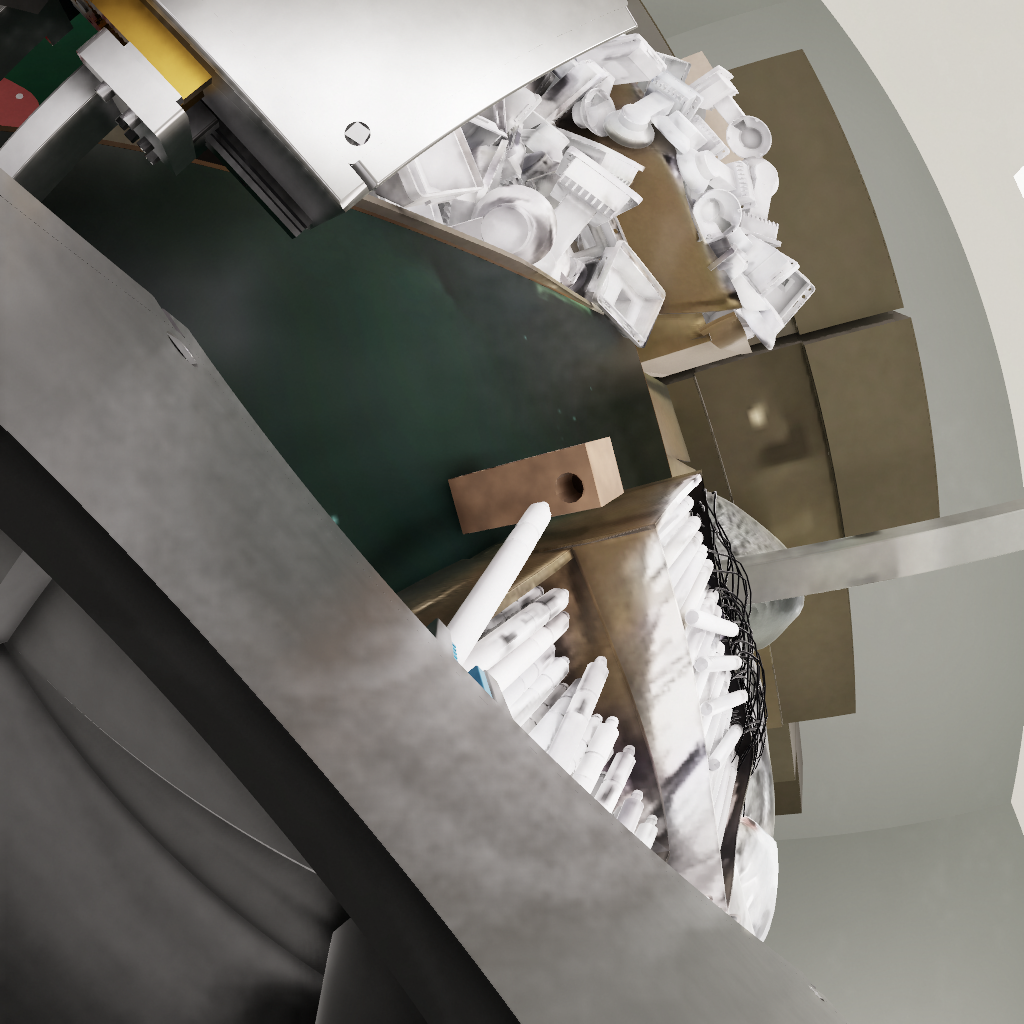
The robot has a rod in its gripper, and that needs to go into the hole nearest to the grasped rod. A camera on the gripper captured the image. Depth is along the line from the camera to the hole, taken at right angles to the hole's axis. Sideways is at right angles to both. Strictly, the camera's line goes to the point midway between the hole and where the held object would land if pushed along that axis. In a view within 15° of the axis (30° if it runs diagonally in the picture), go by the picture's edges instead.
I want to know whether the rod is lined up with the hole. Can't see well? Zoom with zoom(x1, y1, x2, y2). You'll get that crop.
zoom(450, 440, 590, 580)
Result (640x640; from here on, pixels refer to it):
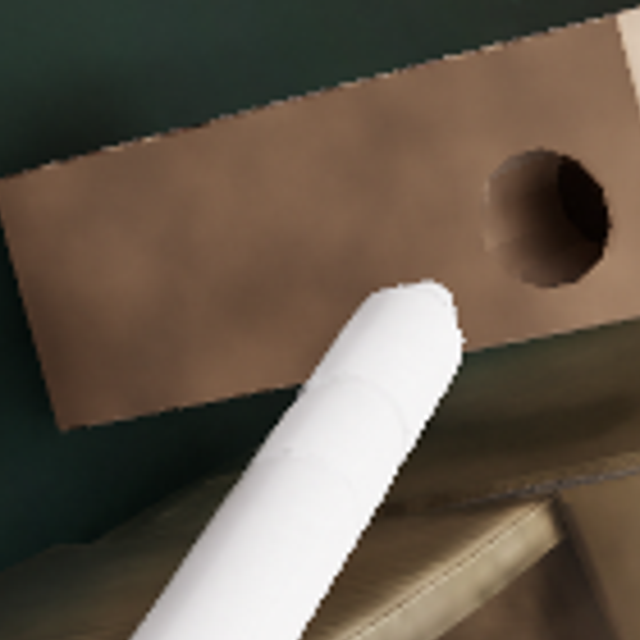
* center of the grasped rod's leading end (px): (429, 304)
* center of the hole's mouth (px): (543, 219)
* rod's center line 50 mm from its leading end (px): (272, 549)
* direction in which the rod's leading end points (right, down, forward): [0.32, -0.43, 0.85]
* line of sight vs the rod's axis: 30°
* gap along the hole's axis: 24.4 mm
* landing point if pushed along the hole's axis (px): (518, 261)

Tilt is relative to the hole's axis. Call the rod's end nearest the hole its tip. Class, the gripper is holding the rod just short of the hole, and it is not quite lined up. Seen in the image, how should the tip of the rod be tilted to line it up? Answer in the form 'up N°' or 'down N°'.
down 15°

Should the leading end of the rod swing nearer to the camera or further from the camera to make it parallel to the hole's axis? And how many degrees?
nearer, 1°

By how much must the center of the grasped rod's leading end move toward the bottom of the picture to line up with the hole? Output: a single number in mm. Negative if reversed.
-3.1

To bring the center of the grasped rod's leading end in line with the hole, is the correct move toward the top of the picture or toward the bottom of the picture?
up

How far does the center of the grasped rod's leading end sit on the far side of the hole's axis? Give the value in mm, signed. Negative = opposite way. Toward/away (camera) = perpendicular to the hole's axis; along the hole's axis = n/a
5.0

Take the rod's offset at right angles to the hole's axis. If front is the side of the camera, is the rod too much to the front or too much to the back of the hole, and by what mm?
Too much to the back, 5.0 mm.
